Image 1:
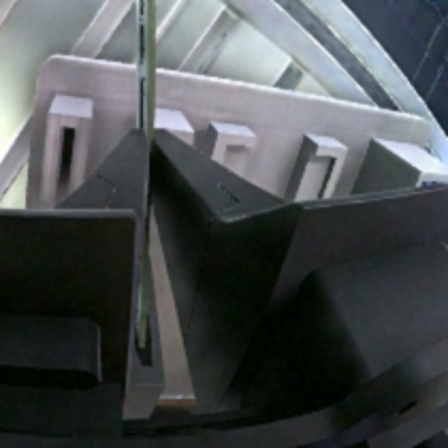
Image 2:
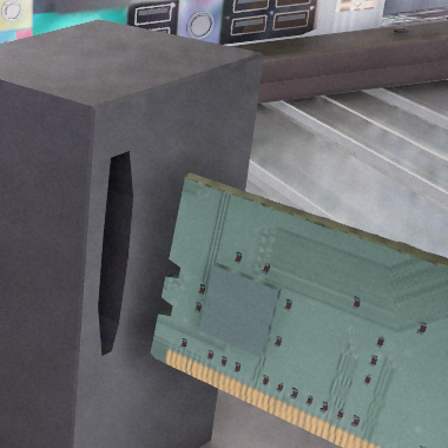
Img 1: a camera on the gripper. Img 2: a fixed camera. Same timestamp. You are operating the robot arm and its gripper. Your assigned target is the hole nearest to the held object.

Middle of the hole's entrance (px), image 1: (142, 331)
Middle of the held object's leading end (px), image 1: (139, 318)
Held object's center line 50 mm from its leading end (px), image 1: (144, 198)
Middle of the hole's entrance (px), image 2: (115, 257)
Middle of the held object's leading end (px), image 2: (167, 268)
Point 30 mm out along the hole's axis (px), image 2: (297, 336)
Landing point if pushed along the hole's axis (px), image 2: (127, 252)
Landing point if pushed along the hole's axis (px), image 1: (135, 330)
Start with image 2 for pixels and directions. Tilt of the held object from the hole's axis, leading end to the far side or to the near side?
Near side
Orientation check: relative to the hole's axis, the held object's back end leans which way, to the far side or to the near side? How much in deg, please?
Far side, 11°
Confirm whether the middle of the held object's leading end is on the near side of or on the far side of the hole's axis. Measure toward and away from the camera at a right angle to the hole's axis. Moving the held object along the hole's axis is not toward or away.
Far side
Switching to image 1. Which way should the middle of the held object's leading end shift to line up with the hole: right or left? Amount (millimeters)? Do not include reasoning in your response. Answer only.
Right, 3 mm
